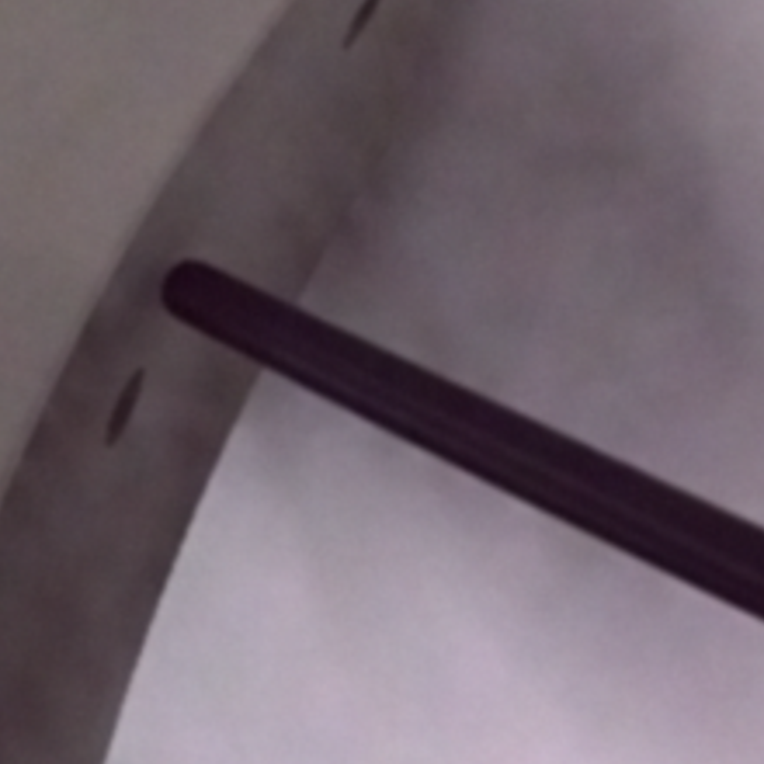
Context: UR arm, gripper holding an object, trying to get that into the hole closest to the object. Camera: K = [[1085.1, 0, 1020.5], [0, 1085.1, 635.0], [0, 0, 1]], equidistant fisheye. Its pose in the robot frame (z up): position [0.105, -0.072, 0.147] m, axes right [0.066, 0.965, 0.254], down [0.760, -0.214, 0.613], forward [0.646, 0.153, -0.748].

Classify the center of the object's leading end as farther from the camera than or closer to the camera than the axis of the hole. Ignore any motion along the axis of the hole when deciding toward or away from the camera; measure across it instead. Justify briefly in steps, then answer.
Leading end at (166, 278), hole at (124, 407)
Gap along the axis ≈ 0.3 mm
Pushed straight in, it lands at (162, 276)
Its miss has a component of 20.7 px closer to the camera
Scale that way ≈ 3.33 px/mm
Offset = 20.7 / 3.33 = 6.2 mm
Final answer: Closer
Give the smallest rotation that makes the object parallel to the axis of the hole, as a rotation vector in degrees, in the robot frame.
[-4, 4, -2]
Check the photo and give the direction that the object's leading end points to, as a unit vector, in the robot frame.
[-0.66, -0.75, -0.09]
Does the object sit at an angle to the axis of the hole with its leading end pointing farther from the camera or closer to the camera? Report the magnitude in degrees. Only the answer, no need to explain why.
Farther, 6 deg
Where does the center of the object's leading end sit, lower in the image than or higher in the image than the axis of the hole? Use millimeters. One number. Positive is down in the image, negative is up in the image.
-9.0
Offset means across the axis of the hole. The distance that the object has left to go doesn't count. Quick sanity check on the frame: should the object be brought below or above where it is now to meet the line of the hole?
Below
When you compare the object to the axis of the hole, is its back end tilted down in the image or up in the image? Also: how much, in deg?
Down, 1 deg
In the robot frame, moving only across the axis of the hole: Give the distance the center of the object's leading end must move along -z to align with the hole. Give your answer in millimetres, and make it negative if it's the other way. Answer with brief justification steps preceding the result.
Move down in the image ≈ 9.0 mm, along [0.61, -0.59, 0.53]
Move farther from the camera ≈ 6.2 mm, along [0.38, -0.37, -0.85]
z: 9.0 × 0.53 + 6.2 × -0.85 = -0.5 mm
Final answer: 0.5
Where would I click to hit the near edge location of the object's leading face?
(158, 272)
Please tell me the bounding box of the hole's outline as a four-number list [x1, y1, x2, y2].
[105, 366, 144, 447]
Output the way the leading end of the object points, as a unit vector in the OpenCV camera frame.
[-0.79, -0.40, -0.47]
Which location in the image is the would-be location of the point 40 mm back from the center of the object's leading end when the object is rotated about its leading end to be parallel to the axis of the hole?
(664, 521)
